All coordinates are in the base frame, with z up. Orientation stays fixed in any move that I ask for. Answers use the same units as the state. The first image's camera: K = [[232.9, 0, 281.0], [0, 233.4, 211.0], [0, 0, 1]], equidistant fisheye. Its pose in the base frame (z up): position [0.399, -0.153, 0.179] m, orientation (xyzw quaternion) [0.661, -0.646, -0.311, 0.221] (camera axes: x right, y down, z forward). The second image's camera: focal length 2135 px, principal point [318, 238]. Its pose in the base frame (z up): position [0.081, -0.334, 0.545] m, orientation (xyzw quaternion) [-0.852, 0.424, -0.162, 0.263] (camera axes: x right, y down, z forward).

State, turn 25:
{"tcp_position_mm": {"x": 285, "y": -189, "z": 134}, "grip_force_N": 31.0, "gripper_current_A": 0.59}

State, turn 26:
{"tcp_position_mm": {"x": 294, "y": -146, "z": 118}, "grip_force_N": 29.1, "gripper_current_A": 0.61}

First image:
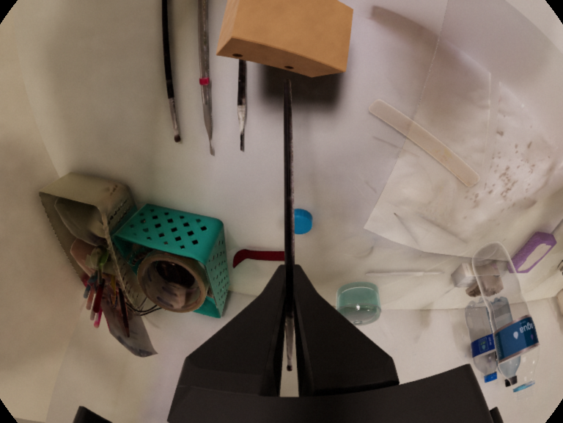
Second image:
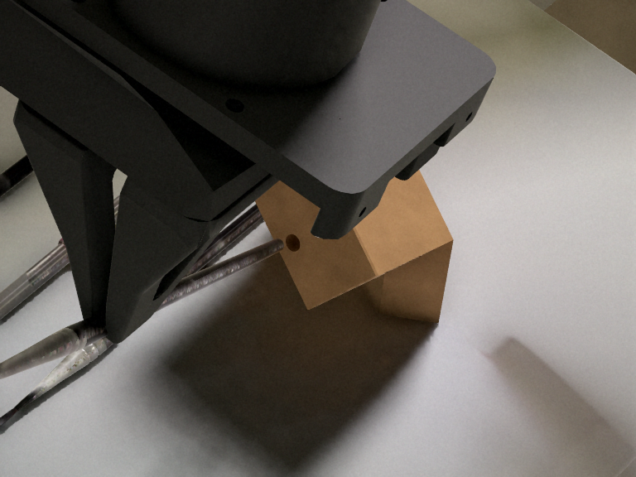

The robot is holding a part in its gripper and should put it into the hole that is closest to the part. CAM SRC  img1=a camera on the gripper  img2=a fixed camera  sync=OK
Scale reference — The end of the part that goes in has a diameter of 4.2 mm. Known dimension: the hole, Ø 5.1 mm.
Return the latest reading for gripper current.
0.61 A
